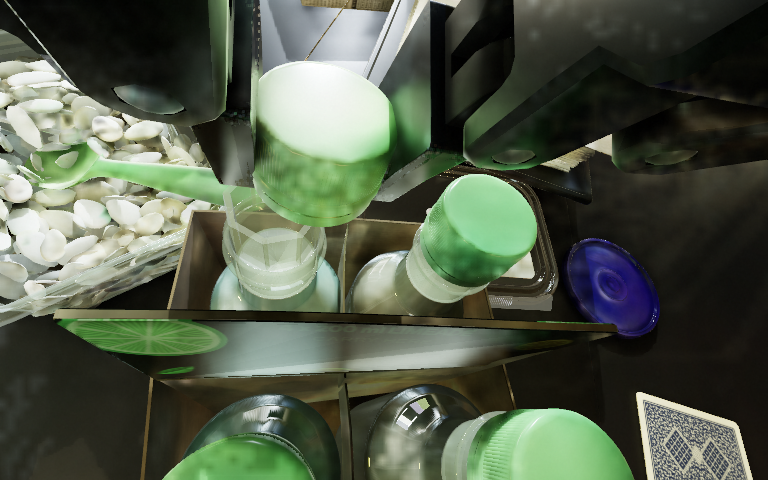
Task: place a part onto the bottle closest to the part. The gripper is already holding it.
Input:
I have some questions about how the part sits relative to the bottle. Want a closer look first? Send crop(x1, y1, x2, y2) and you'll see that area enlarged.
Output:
crop(180, 50, 450, 320)
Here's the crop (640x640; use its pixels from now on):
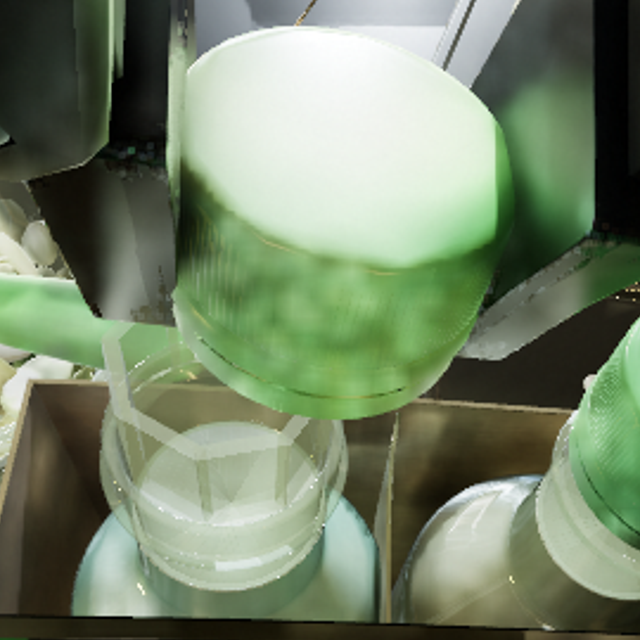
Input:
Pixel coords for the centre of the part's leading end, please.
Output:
(322, 298)
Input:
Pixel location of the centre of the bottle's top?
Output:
(222, 360)
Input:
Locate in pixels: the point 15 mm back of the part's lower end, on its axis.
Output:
(349, 166)
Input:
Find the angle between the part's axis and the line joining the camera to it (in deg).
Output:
40°
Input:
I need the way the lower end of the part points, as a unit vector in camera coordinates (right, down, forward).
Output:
[-0.30, 0.49, 0.82]
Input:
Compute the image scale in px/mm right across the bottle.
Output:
11.6
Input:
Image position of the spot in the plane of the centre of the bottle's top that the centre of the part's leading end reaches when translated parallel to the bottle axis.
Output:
(317, 342)
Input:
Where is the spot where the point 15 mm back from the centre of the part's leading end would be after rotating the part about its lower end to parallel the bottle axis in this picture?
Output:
(336, 168)
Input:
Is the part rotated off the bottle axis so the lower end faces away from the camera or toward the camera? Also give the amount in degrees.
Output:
Toward, 1°
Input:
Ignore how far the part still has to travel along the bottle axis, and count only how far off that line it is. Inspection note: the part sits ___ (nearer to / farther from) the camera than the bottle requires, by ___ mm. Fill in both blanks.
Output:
Farther from, 3 mm
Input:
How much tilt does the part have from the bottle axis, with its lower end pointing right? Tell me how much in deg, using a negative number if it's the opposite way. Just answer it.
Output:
-4
